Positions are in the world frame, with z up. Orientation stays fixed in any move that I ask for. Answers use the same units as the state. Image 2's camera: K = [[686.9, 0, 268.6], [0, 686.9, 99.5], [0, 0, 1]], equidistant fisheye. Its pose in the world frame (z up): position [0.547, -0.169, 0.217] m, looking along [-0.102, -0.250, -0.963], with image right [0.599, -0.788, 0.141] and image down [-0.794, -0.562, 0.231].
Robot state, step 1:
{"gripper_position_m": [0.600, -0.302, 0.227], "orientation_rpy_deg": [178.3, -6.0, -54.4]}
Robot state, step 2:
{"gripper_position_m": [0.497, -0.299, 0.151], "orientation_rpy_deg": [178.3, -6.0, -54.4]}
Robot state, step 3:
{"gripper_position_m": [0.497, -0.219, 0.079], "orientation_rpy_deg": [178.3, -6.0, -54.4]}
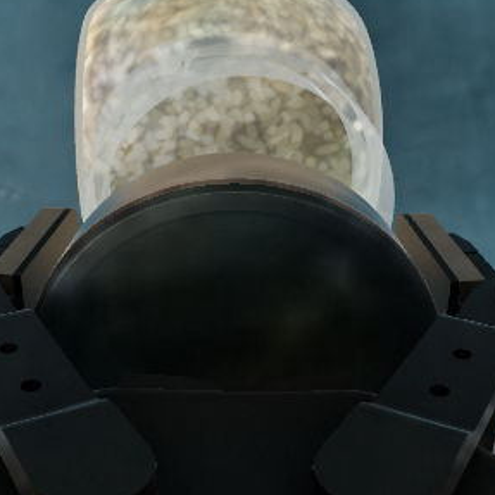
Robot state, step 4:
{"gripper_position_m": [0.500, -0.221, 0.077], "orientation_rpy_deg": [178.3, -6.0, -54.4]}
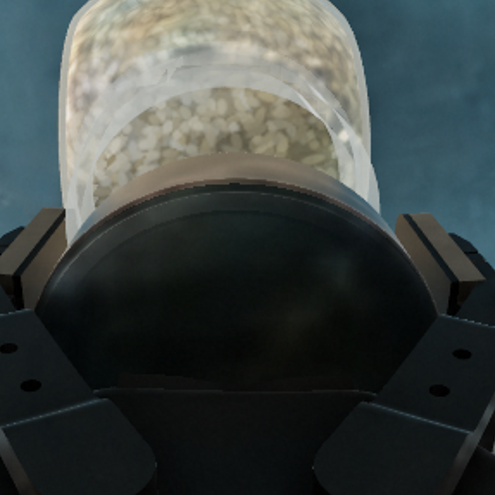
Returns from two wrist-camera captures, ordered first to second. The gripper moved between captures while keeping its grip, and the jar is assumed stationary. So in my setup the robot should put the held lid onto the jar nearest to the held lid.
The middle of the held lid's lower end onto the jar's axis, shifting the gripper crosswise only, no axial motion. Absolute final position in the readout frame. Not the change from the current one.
[0.511, -0.213, 0.077]

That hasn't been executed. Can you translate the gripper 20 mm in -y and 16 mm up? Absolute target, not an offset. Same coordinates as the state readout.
[0.500, -0.241, 0.093]

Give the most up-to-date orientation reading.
[178.3, -6.0, -54.4]
